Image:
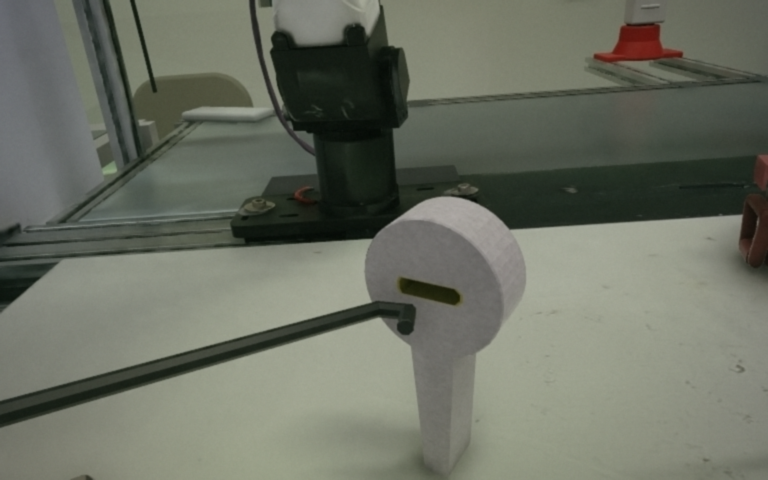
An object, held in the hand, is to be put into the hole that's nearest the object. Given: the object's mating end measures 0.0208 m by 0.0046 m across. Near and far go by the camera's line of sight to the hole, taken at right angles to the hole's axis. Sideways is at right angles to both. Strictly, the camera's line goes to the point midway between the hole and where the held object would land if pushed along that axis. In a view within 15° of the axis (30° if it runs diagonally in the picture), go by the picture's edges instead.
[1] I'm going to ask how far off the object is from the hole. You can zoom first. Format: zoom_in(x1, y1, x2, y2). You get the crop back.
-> zoom_in(180, 150, 510, 480)
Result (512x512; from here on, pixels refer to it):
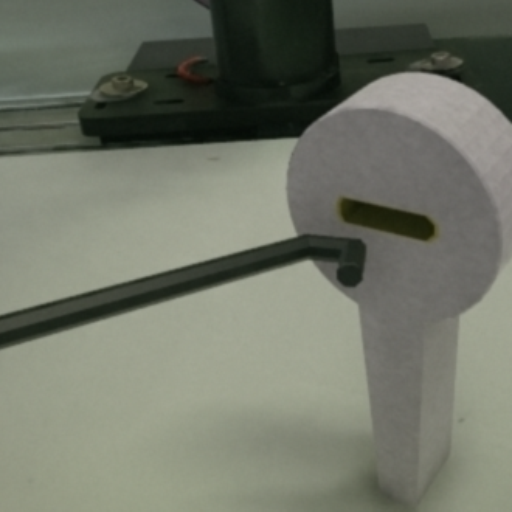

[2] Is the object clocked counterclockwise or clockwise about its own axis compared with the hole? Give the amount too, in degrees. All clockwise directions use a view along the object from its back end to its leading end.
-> Counterclockwise, 5°

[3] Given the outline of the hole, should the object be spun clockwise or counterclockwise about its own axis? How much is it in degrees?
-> Clockwise, 5°

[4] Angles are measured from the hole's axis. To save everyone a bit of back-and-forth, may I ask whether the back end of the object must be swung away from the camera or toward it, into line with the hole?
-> Toward

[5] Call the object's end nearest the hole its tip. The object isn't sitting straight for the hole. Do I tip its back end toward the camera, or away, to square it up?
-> Toward

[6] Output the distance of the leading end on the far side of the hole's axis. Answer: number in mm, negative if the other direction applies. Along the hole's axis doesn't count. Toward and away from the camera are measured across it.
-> -3.4

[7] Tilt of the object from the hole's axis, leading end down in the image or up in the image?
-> Down

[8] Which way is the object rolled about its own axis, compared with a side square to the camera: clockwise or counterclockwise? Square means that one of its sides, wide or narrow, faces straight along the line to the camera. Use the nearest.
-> Clockwise

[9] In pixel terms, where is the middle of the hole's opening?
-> (386, 219)

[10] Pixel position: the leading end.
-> (362, 248)

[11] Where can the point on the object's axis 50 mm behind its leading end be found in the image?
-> (137, 315)

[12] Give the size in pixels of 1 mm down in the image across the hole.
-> 4.8

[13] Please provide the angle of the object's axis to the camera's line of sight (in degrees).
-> 48°

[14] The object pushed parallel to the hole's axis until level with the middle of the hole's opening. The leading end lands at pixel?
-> (398, 213)

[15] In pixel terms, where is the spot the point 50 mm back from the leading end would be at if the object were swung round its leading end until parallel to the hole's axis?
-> (203, 404)
